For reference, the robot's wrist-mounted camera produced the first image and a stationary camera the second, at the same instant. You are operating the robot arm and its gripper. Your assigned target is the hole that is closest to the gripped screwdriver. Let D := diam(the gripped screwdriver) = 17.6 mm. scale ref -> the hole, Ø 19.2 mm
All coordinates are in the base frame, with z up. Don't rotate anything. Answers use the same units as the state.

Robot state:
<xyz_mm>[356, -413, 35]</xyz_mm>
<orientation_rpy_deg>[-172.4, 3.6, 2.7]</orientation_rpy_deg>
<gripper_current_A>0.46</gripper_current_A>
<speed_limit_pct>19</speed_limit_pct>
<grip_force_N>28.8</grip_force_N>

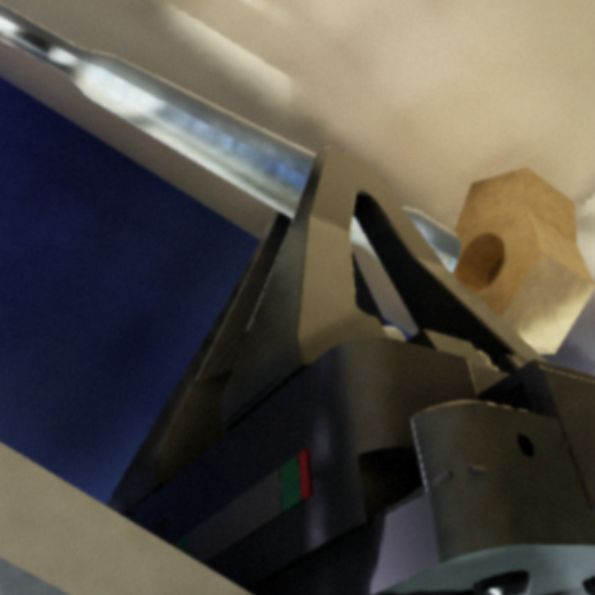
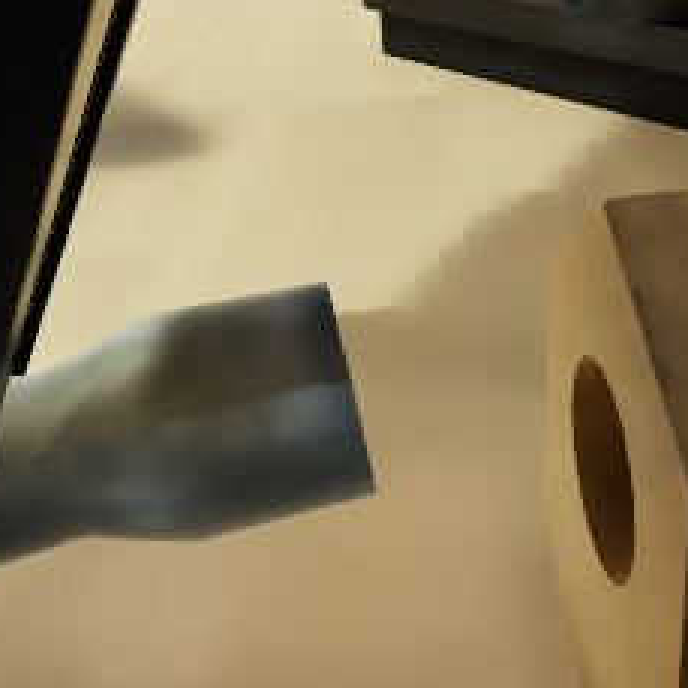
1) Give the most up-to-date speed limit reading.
19%
